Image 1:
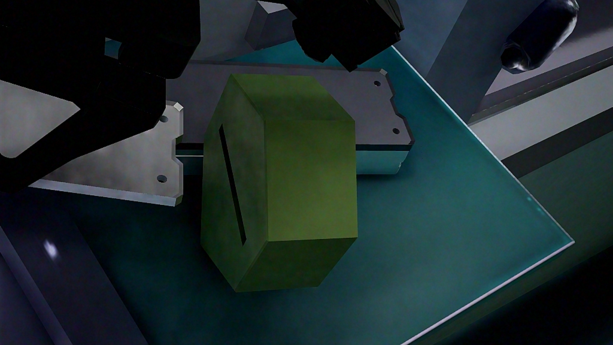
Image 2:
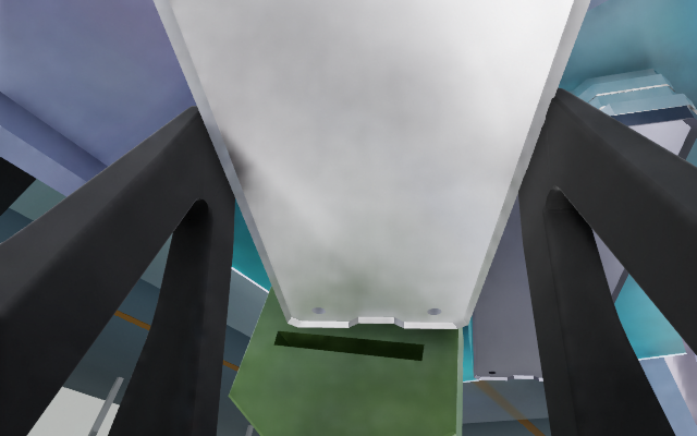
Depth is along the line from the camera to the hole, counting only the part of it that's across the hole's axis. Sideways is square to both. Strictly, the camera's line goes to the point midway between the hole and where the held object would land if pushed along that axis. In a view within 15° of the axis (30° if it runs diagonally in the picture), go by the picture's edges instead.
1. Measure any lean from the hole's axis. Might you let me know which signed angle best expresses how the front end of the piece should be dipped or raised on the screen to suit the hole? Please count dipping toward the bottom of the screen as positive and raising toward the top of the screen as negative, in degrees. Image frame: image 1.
-9.1°

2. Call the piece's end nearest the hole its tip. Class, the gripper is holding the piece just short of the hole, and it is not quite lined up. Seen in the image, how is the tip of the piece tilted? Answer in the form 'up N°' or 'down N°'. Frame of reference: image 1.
down 9.1°

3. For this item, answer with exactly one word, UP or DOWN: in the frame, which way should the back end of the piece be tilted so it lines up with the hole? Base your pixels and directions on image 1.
DOWN

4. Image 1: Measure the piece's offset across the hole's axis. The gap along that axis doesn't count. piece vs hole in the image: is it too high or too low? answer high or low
high

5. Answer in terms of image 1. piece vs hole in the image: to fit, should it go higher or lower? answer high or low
low

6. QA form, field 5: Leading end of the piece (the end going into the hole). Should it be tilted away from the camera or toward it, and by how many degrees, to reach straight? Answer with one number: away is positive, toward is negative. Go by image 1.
6.3°

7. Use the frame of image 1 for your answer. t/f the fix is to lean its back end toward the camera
true

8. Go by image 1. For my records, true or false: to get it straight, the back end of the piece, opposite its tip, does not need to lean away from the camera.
True

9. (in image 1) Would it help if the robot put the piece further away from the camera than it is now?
No
